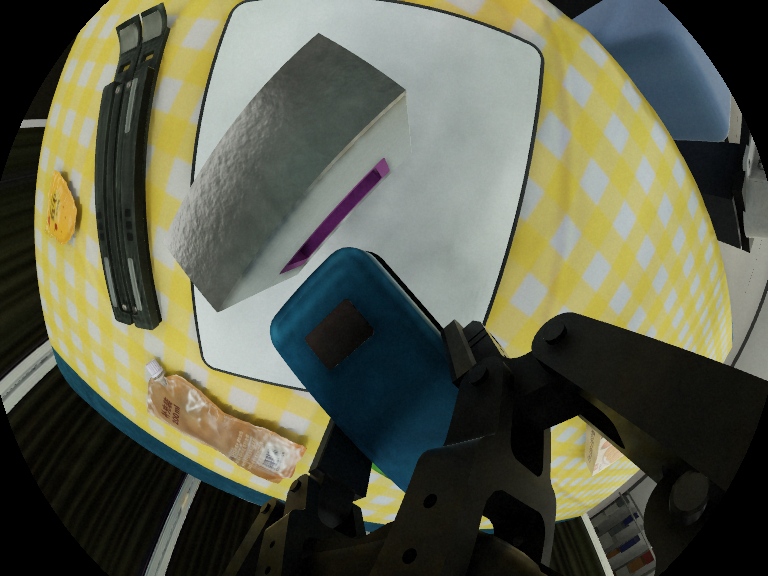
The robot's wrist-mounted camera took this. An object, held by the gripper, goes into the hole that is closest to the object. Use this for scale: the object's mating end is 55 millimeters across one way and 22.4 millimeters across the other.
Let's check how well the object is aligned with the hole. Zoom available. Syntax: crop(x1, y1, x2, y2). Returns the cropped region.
crop(90, 130, 510, 550)
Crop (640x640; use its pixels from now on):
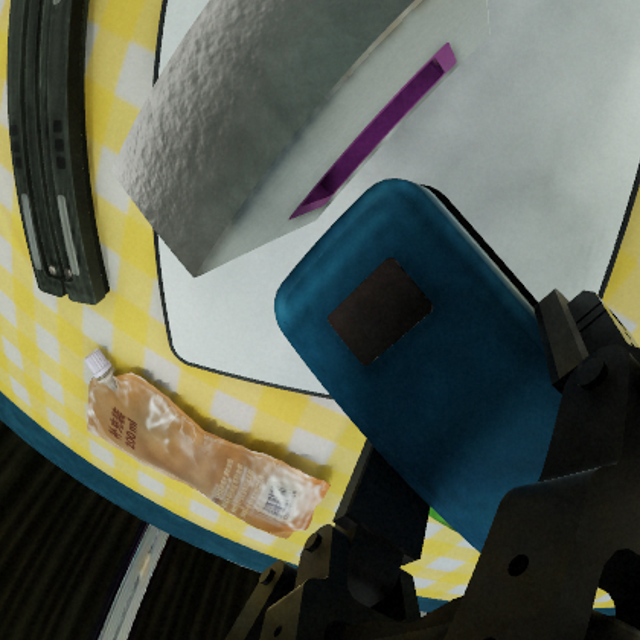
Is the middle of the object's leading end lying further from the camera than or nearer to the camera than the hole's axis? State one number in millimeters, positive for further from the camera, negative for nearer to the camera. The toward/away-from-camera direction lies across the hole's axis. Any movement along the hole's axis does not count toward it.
-8
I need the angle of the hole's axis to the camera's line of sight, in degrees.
77
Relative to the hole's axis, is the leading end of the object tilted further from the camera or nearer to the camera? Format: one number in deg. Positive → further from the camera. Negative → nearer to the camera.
12
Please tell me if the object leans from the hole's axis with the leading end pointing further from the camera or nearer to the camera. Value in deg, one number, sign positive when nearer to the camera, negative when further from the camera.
-12
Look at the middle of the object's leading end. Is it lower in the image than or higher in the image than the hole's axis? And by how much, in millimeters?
27 mm lower
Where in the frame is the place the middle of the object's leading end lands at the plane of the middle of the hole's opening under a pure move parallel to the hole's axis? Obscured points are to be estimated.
(302, 197)
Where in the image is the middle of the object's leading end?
(339, 235)
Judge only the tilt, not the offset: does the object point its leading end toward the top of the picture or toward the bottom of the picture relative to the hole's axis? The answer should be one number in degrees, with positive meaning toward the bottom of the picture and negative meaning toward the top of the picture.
-5
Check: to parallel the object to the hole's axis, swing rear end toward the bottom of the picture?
No
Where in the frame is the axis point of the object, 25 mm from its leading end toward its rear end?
(397, 308)
